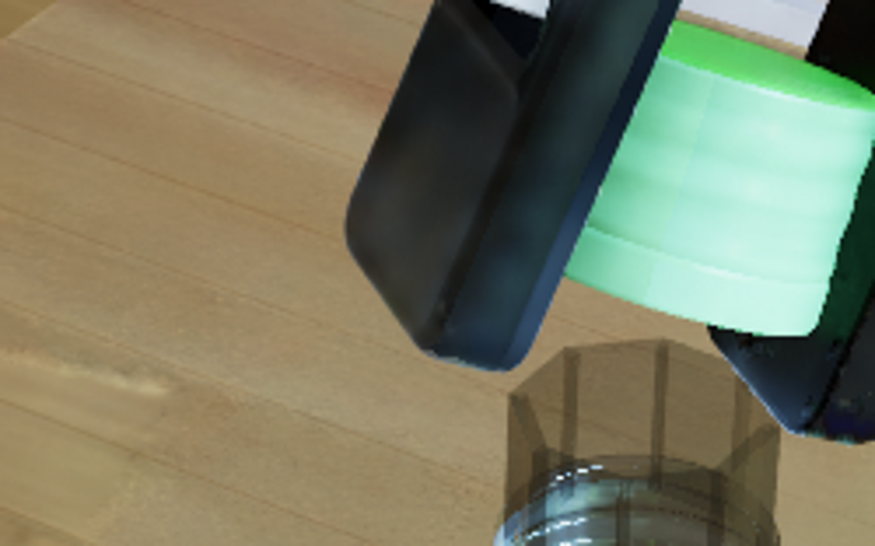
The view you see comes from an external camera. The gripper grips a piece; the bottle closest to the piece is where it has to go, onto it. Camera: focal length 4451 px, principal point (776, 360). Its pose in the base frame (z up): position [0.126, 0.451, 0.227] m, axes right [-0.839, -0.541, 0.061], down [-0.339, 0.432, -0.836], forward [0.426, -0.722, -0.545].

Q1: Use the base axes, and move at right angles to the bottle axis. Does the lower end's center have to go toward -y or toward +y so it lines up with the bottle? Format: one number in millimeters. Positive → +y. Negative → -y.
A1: -0.3

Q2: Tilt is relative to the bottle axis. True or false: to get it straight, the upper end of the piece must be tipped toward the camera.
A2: True

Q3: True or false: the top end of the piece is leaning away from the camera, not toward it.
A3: True

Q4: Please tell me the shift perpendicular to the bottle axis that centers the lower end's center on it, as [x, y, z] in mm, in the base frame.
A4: [-0.2, -0.3, 0.0]

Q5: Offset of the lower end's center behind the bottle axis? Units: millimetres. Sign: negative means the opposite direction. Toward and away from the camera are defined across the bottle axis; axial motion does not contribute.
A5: -0.2

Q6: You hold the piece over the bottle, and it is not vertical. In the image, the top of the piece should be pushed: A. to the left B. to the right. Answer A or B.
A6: A

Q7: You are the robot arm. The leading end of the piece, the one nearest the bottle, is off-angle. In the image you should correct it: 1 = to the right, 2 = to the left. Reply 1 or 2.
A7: 1

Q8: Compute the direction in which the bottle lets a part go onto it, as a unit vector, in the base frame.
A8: [0.00, 0.00, -1.00]
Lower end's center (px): (647, 277)
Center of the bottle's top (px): (644, 410)
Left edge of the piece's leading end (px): (480, 225)
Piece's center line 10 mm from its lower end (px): (688, 149)
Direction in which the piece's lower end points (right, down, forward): [-0.30, 0.94, 0.16]
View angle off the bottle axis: 56°
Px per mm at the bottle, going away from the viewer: 7.4
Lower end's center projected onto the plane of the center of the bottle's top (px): (640, 411)
